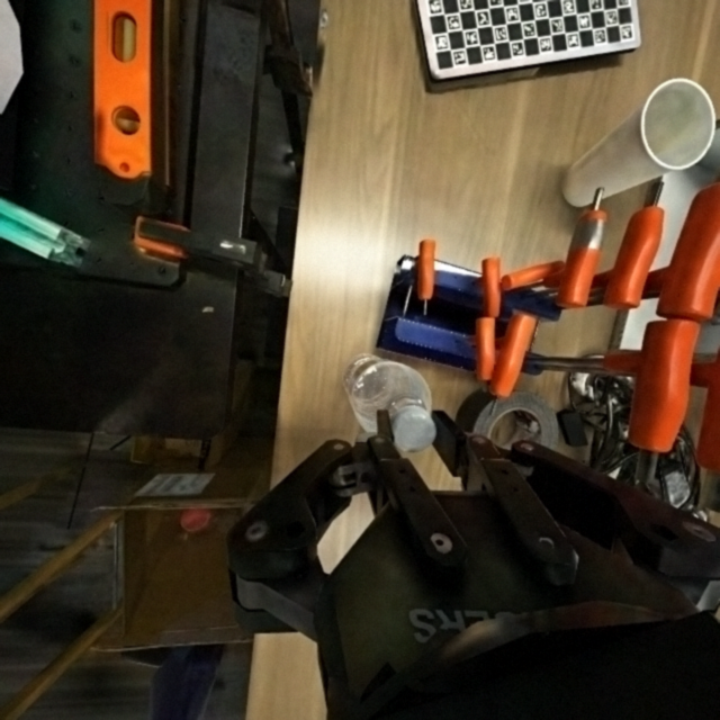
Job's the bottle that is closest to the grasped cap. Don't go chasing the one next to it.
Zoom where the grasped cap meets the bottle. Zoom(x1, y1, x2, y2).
zoom(350, 350, 470, 470)
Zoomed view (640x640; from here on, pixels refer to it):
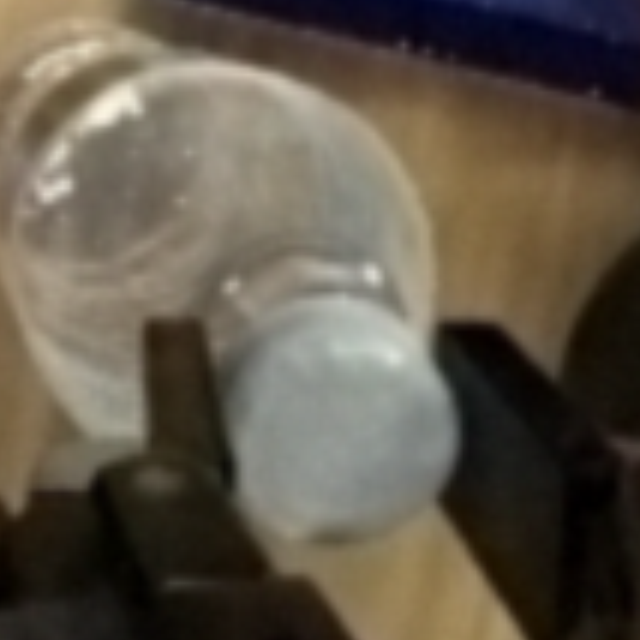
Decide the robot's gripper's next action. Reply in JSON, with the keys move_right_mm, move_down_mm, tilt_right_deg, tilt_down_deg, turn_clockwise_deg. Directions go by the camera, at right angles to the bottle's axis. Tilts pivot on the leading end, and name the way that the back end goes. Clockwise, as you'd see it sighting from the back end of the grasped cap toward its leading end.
{"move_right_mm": 2.3, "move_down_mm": -2.6, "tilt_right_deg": 6, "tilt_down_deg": -14, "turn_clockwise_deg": 0}
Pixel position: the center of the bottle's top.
[323, 358]
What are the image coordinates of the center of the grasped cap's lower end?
[321, 397]
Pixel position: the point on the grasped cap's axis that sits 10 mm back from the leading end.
[339, 449]
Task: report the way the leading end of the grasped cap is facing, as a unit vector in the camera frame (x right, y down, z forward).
[-0.01, -0.33, 0.94]
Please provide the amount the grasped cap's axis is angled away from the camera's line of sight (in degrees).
35.2
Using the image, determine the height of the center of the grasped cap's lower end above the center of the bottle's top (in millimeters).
6.3
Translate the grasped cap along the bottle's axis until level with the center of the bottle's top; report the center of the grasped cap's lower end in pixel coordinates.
[305, 379]
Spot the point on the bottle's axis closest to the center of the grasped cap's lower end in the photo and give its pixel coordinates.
[341, 374]
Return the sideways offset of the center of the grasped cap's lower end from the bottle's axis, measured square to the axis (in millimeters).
3.5
